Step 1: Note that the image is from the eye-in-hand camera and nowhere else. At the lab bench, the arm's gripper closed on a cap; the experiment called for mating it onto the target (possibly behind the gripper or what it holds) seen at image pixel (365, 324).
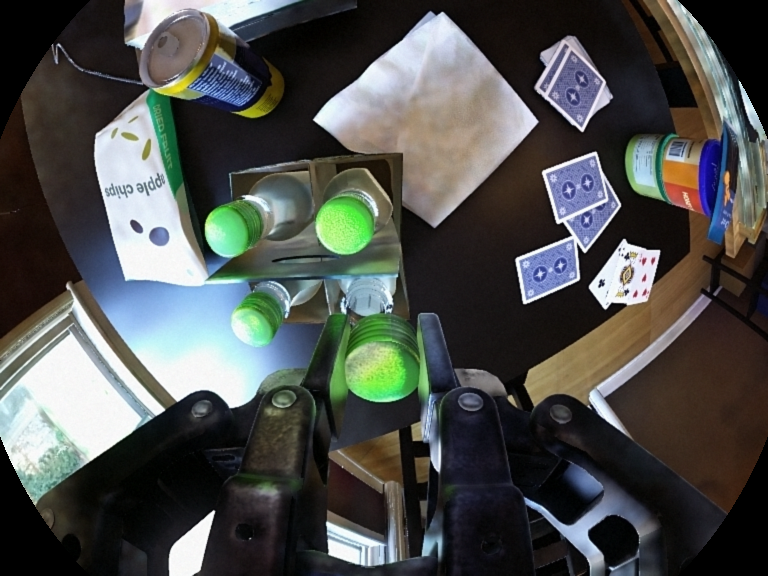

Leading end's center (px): (382, 344)
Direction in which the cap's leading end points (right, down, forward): [0.00, -0.38, 0.93]
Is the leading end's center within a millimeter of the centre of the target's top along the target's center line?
No
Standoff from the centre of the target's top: 35.1 mm
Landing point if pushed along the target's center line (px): (381, 300)
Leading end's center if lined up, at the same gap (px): (362, 371)
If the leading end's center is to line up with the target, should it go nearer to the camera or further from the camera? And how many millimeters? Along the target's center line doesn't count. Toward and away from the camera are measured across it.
Further, 13.5 mm
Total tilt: 2°
